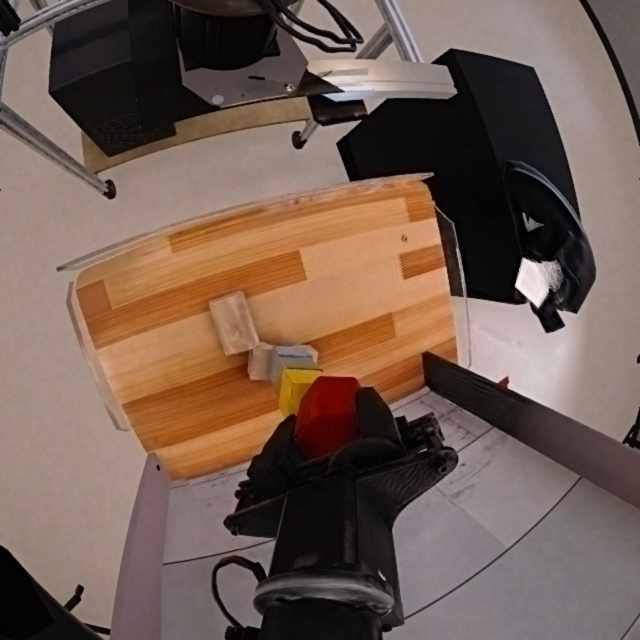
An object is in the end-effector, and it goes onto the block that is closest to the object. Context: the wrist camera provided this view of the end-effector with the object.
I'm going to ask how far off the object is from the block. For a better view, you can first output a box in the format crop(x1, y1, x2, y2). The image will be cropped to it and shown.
crop(240, 310, 400, 470)
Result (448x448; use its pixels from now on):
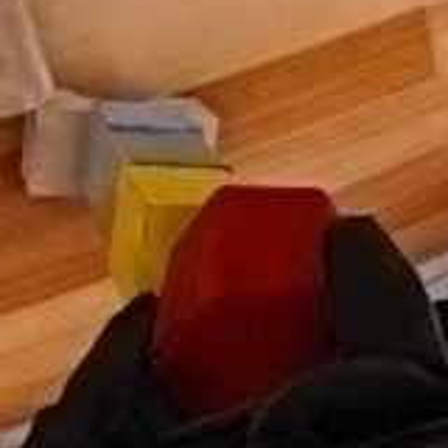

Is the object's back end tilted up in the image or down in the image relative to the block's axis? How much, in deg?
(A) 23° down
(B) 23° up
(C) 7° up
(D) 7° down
D

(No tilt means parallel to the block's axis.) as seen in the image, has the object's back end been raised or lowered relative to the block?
it's been lowered.

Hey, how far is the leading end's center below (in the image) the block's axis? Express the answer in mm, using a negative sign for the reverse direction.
-5.6

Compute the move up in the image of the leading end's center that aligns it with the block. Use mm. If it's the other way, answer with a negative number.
-5.6

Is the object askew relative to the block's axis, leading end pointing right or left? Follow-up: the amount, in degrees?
21° right

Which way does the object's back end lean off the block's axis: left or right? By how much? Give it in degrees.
21° left
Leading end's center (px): [267, 259]
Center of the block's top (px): [197, 264]
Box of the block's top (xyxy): [131, 202, 263, 319]
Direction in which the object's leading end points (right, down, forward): [0.05, -0.28, 0.96]
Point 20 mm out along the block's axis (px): [224, 301]
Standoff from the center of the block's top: 14.0 mm
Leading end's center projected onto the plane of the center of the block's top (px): [246, 236]
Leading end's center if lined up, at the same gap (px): [215, 289]
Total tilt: 22°
